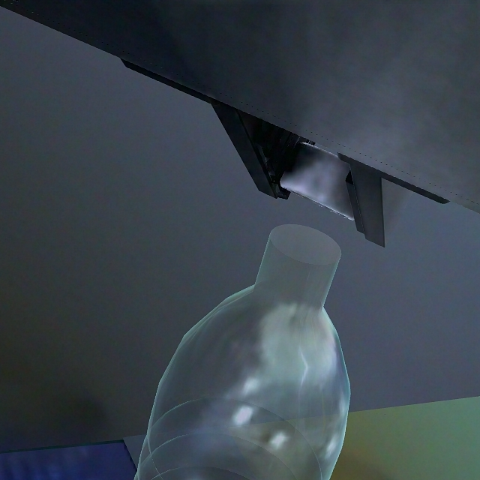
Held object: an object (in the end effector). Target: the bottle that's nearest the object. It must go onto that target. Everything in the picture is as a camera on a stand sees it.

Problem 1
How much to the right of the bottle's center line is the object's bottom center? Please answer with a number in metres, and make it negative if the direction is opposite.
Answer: -0.001
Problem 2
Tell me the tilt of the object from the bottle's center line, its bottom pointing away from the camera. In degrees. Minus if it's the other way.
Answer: -28
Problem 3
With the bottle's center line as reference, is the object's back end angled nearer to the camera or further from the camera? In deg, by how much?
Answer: 28° further
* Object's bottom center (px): [316, 203]
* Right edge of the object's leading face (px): [355, 221]
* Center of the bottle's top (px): [305, 243]
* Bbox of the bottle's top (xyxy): [269, 223, 341, 265]
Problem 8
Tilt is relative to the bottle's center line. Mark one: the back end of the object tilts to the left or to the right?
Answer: right
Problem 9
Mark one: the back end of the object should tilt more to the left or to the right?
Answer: left
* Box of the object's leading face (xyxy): [277, 184, 355, 221]
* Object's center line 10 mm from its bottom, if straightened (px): [326, 173]
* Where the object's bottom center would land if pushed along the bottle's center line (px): [304, 242]
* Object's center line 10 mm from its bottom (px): [331, 172]
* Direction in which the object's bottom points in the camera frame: [-0.43, 0.90, 0.04]
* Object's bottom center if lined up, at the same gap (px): [318, 204]
